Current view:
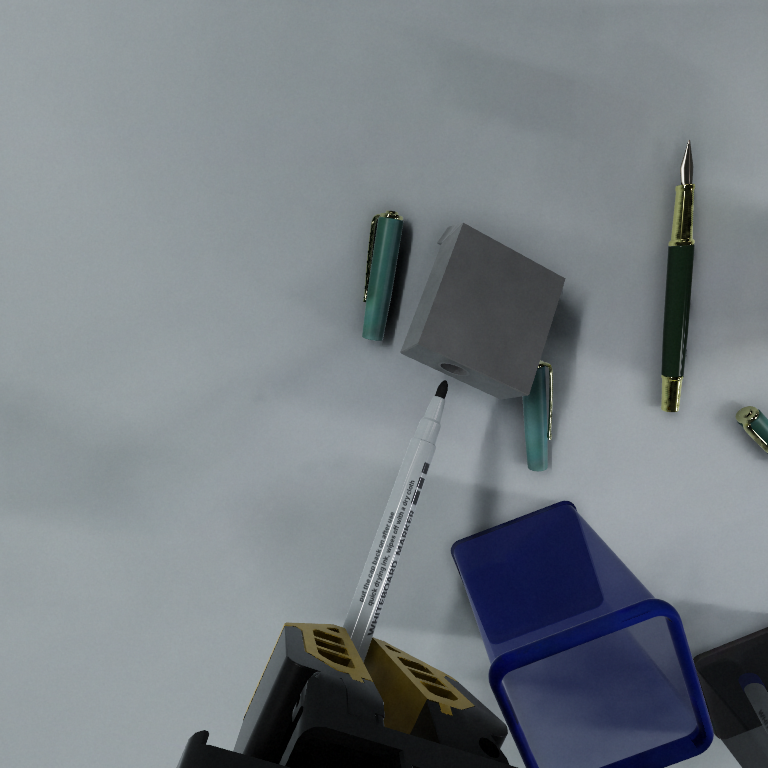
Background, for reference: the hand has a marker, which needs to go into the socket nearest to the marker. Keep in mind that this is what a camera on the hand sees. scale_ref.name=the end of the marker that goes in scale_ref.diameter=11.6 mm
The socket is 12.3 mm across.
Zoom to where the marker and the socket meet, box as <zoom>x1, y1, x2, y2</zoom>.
<zoom>370, 360, 500, 490</zoom>
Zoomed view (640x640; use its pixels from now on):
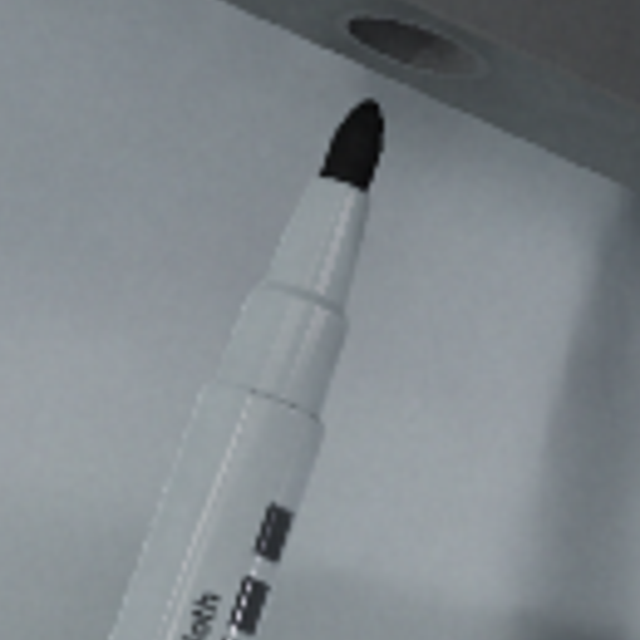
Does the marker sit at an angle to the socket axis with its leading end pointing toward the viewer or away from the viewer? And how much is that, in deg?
Away, 1 degree
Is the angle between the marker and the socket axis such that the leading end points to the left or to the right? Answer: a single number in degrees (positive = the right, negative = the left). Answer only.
0
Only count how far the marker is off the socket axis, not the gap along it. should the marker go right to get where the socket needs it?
yes
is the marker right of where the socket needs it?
no
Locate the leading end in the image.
[372, 101]
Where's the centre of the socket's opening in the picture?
[412, 46]
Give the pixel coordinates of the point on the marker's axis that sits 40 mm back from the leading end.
[223, 525]
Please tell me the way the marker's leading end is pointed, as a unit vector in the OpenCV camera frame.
[0.35, -0.91, 0.23]
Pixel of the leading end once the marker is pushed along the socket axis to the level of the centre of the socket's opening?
[394, 40]
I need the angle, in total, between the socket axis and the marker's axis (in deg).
1 degree
